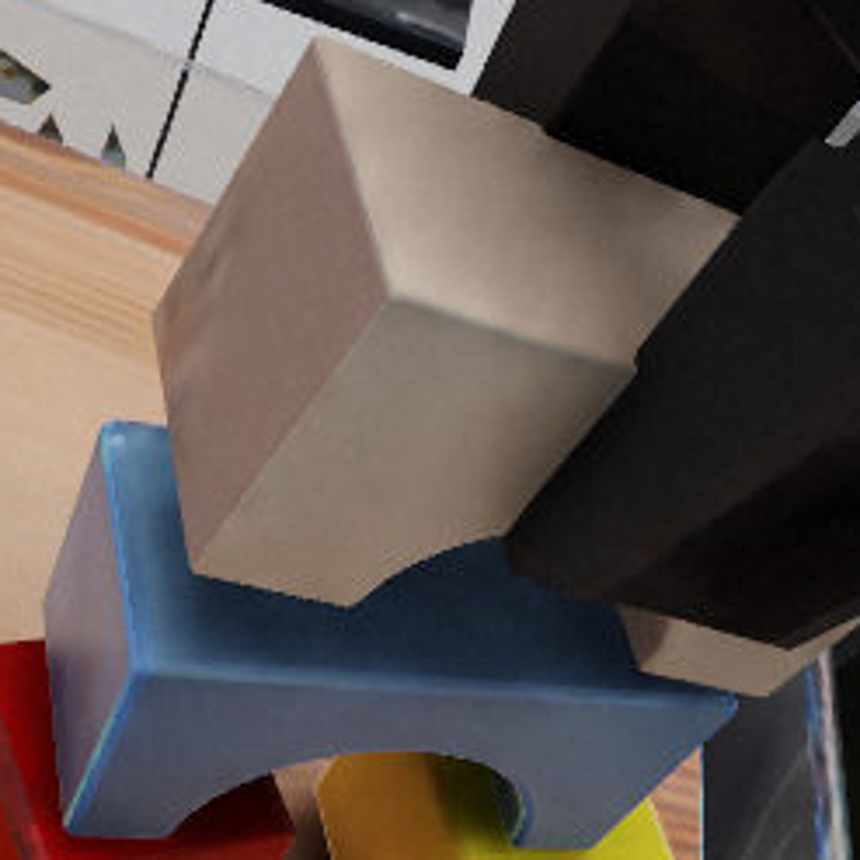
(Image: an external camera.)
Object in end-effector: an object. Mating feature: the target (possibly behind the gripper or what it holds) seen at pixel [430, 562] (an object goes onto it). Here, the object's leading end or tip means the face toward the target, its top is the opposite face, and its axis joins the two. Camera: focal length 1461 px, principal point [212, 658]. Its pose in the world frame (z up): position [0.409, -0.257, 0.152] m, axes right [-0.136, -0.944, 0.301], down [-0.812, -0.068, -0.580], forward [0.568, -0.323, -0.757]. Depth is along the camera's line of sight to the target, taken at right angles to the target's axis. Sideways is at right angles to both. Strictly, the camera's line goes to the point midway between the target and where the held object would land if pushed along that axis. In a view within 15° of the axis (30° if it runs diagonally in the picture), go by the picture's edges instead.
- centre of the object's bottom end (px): [467, 516]
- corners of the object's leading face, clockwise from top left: [146, 318], [669, 474], [765, 701], [186, 575]
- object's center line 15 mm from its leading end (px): [568, 403]
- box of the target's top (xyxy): [105, 413, 748, 707]
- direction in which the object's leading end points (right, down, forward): [-0.45, 0.57, 0.69]
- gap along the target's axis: 6.8 mm
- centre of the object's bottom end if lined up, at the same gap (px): [461, 515]
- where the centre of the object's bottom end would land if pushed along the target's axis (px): [436, 563]
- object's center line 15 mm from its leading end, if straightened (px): [545, 399]
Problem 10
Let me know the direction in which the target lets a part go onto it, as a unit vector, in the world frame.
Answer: [0.00, 0.00, -1.00]
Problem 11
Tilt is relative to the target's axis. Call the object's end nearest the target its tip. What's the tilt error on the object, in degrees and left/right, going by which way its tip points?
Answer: 7° left
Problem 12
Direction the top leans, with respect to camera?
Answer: Away from the camera.
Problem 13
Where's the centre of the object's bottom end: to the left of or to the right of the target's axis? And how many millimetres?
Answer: 0.5 mm right
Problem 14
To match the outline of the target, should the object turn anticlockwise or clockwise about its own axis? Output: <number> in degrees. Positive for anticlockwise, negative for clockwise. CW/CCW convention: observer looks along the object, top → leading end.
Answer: 1
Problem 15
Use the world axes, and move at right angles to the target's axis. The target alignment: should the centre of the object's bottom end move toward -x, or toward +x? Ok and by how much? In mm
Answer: 0.1 mm +x
